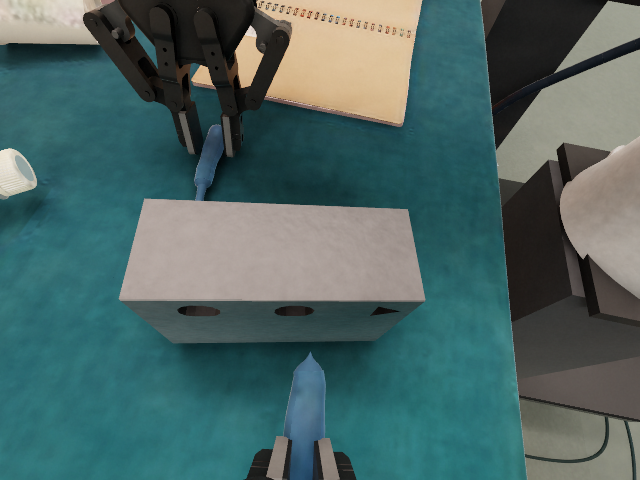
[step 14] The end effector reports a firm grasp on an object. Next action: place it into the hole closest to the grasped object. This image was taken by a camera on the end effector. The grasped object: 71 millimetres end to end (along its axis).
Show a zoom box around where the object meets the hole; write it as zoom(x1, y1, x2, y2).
zoom(170, 210, 440, 480)
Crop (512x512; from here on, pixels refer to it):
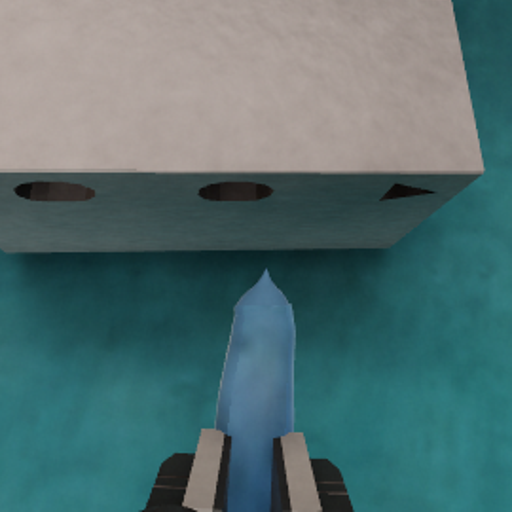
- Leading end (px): (266, 267)
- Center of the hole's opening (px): (236, 192)
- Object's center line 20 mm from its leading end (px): (259, 359)
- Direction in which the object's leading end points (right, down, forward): [0.07, -0.93, 0.37]
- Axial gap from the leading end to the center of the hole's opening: 18 mm
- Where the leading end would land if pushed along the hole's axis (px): (264, 192)
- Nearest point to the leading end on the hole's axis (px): (236, 268)
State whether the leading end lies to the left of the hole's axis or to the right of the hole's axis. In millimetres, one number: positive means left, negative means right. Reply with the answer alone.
-7
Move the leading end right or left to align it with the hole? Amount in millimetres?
Left, 7 mm
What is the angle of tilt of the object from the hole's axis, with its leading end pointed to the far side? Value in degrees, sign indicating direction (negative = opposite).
-7
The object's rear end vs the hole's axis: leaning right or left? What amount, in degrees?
Left, 6°
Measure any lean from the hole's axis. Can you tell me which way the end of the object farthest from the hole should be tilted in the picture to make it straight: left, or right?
Right
